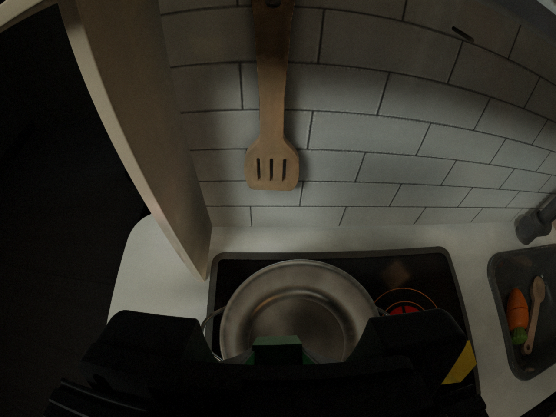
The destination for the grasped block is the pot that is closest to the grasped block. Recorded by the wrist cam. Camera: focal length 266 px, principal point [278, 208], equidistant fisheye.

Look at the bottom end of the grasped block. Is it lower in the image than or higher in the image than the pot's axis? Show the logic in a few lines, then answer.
Lower end at [277, 362], pot at [303, 333]
Gap along the axis ≈ 7.9 mm
Pushed straight in, it lands at [277, 363]
Its miss has a component of 29.3 px toward the bottom of the picture
Scale that way ≈ 1.34 px/mm
Offset = 29.3 / 1.34 = 21.9 mm
Answer: lower
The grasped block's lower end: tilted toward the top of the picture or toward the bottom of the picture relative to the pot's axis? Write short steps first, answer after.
Lower end at [277, 362]
10 mm back along its center line: [278, 365]
If it were straight, that would be at [278, 361]
The difference has a component of 4.3 px toward the bottom of the picture
At about 1.49 px/mm, that's 4.3 / 1.49 = 2.9 mm
Its upper end leans asin(2.9 / 10) = 17° that way, so its lower end points toward the top of the picture
Answer: up
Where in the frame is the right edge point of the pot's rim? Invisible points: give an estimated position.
[379, 328]
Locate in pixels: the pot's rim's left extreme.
[223, 331]
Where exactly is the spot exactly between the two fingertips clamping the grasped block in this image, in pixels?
[276, 352]
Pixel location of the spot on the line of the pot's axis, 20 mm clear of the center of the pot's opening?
[306, 328]
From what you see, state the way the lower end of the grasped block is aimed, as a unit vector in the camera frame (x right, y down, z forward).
[-0.01, 0.34, 0.94]
